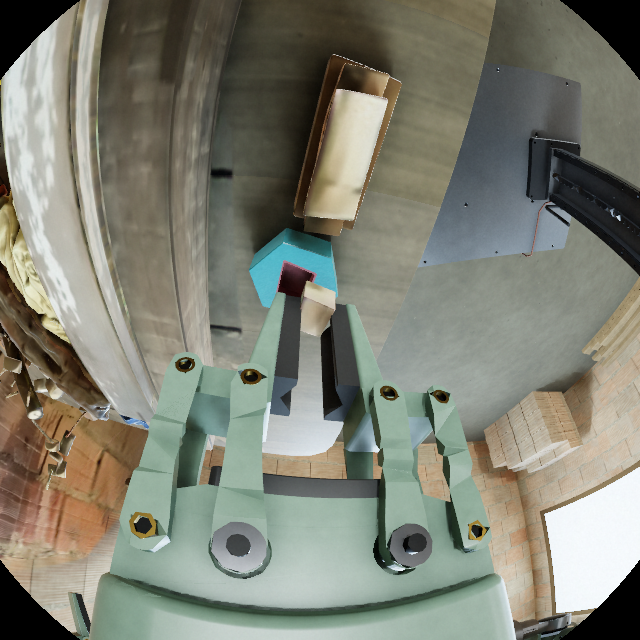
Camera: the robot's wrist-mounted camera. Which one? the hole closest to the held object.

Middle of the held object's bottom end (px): (314, 300)
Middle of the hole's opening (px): (294, 283)
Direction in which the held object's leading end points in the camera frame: [0.01, -0.71, 0.70]
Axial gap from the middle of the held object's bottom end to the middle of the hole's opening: 16 mm
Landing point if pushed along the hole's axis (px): (315, 280)
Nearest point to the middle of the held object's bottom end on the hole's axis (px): (291, 303)
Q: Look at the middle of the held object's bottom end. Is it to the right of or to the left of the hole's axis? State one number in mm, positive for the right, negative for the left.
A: 11
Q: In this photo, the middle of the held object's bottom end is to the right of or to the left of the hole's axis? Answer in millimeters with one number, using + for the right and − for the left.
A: 11
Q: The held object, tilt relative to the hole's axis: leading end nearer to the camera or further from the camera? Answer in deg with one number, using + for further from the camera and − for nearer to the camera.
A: -2
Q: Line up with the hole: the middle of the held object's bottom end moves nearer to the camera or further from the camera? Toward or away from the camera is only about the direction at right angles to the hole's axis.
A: Further
